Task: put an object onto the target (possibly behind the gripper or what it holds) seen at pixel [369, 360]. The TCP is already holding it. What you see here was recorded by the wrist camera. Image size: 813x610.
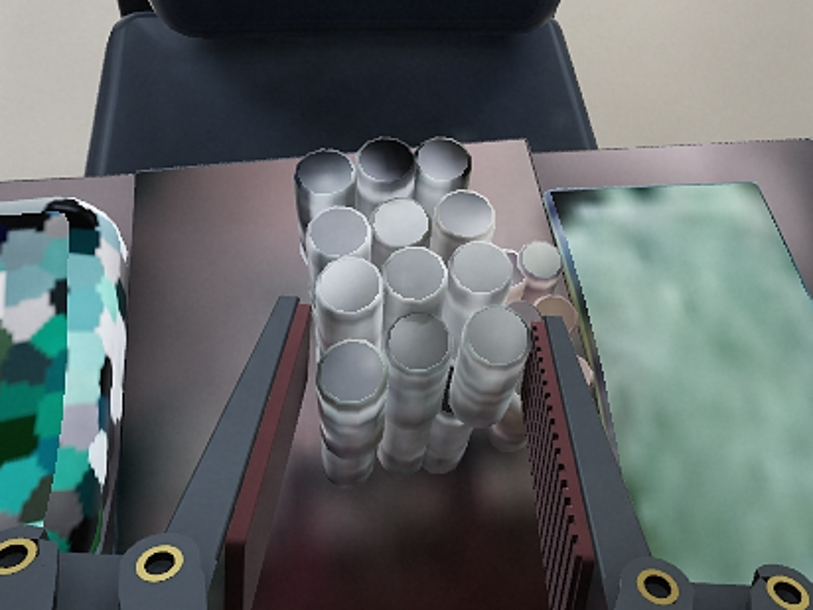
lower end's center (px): (401, 323)
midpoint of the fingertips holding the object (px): (419, 347)
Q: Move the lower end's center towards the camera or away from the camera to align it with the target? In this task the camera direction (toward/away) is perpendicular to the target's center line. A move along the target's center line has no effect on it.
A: away
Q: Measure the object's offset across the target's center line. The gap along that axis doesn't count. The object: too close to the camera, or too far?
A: Too close
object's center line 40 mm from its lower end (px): (407, 250)
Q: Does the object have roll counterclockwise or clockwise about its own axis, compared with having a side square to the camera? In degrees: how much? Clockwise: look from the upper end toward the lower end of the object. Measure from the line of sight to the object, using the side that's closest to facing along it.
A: counterclockwise, 14.4°
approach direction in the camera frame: [-0.14, 0.63, 0.77]
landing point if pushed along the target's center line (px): (391, 389)
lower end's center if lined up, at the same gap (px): (374, 290)
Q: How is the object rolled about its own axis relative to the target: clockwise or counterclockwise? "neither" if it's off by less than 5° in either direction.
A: neither
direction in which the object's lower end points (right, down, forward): [-0.12, 0.62, 0.77]
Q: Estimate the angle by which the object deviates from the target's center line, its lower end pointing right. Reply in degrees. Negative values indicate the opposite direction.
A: 1.2
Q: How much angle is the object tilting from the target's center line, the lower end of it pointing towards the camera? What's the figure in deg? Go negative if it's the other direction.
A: -0.5
